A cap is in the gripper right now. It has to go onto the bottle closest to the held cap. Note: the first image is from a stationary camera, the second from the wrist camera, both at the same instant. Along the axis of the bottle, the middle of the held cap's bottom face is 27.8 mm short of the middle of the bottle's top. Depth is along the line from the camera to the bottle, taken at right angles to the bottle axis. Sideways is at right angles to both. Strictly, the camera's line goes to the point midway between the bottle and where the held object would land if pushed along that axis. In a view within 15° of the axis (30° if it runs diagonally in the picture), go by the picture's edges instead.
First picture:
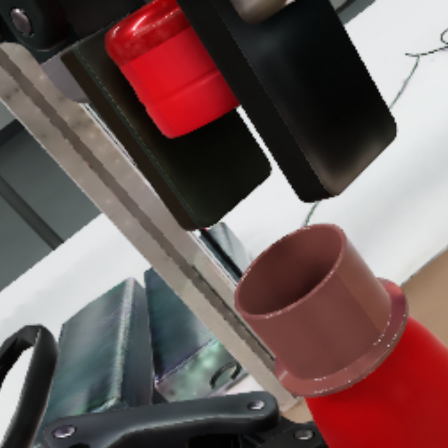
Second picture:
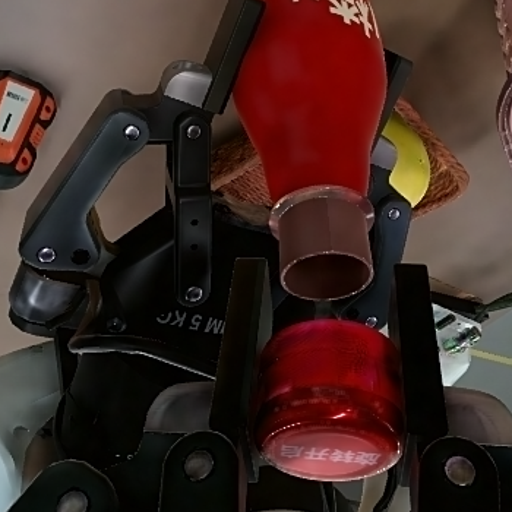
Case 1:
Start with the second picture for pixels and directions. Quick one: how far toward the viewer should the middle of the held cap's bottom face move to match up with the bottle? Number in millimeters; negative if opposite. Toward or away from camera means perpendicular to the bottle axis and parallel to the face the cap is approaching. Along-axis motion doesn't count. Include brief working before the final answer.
The second picture: leading end at [330, 359], bottle at [327, 277]
The first picture: leading end at [235, 93], bottle at [288, 268]
Let g be the gap along the axis, d the offset away from the second picture's camera, and s the offset to the right in the second picture
s ≈ -1.1 mm
In the second picture it looks 16.2 mm out along the axis: 0.86 g + 0.51 d = 16.2
In the first picture it looks 29.2 mm out along the axis: 0.88 g - 0.3 d - 0.38 s = 29.2
Solving: g = 27.6 mm, d = -14.9 mm
=> -14.9

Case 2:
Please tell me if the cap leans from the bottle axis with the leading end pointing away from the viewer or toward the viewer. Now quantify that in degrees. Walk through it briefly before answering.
If it were straight, the cap would be seen about 67° from end-on
It's seen about 59° from end-on
Its back end leans 67 - 59 = 8° toward the viewer, so its leading end points away from the viewer
=> Away, 8°

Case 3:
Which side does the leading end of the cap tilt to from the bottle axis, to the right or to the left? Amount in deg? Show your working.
Leading end at [330, 359]
10 mm back along its center line: [330, 405]
If it were straight, that would be at [334, 408]
The difference has a component of 4.2 px to the left
At about 5.24 px/mm, that's 4.2 / 5.24 = 0.8 mm
Its back end leans asin(0.8 / 10) = 5° that way, so its leading end points to the right
=> Right, 5°

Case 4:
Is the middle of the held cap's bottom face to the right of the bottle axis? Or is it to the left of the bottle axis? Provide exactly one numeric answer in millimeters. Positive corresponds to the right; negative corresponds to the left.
-1.1

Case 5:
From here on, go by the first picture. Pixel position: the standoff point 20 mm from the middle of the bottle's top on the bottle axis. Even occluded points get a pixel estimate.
[223, 183]

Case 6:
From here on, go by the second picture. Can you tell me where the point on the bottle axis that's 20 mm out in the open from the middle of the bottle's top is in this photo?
[334, 353]

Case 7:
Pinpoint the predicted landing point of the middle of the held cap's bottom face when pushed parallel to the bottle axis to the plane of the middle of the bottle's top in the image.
[319, 245]

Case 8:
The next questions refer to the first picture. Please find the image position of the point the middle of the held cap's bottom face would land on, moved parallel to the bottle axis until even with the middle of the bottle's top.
[319, 211]
